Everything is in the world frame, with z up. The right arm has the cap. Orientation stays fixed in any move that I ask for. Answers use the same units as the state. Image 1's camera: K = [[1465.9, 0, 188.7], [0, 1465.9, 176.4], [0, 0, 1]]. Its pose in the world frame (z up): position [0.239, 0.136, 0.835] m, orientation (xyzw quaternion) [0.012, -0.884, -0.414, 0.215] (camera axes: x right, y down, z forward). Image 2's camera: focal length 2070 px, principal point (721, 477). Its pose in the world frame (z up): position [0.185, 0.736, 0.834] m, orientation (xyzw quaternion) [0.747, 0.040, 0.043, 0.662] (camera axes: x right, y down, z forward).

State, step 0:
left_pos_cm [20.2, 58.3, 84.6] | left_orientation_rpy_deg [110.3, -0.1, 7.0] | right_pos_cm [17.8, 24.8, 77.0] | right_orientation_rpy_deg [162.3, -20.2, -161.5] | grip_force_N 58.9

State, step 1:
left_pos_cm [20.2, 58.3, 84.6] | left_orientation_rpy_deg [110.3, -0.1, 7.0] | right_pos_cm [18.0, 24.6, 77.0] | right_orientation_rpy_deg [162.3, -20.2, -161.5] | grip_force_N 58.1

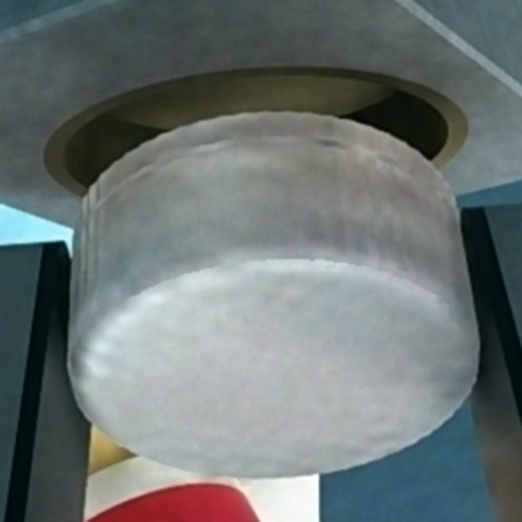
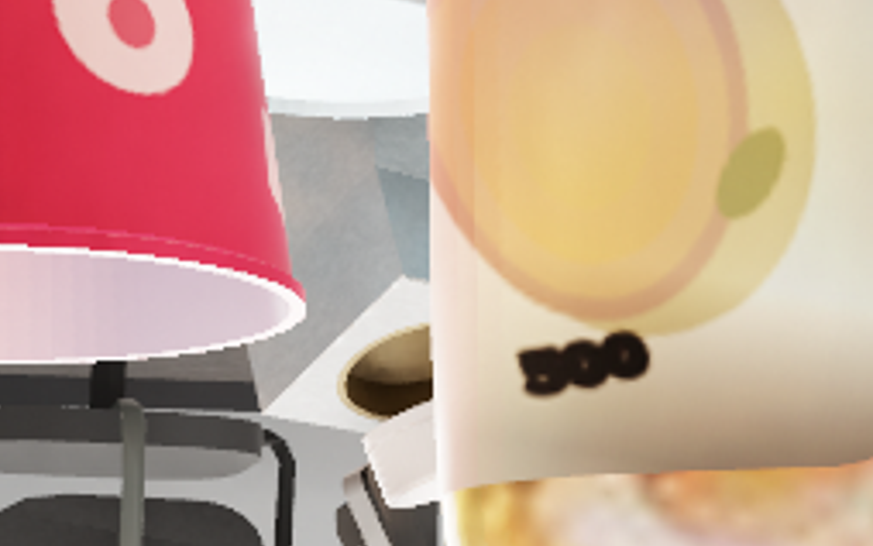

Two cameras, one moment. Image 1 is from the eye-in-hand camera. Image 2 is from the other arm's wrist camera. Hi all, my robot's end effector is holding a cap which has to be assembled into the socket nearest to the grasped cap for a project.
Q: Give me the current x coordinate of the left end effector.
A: 20.2 cm
